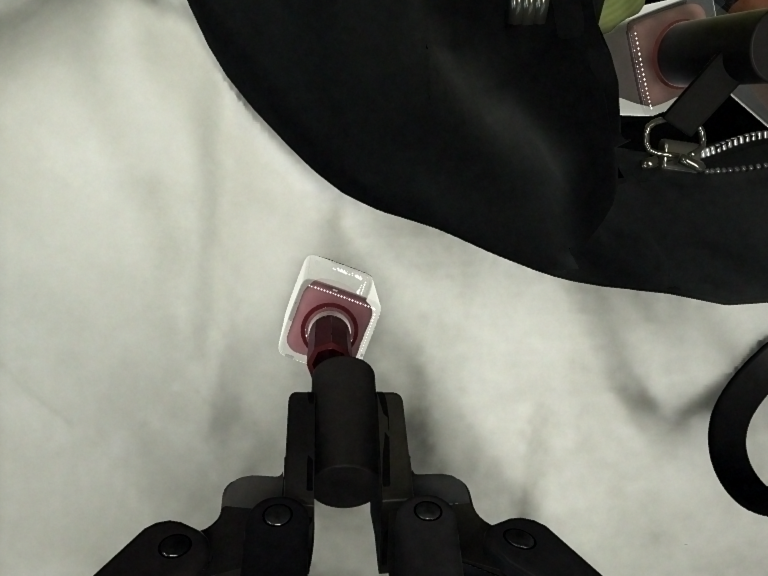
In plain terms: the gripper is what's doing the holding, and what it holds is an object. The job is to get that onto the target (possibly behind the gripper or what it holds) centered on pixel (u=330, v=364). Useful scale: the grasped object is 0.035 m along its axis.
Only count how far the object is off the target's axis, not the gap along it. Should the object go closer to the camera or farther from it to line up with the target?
Closer

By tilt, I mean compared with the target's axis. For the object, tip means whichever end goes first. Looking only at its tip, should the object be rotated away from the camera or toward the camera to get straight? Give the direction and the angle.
Away from the camera, 26°

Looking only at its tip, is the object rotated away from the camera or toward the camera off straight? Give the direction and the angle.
Toward the camera, 26°

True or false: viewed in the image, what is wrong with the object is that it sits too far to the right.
True

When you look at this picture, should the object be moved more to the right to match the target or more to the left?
left

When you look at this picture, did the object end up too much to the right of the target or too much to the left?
right
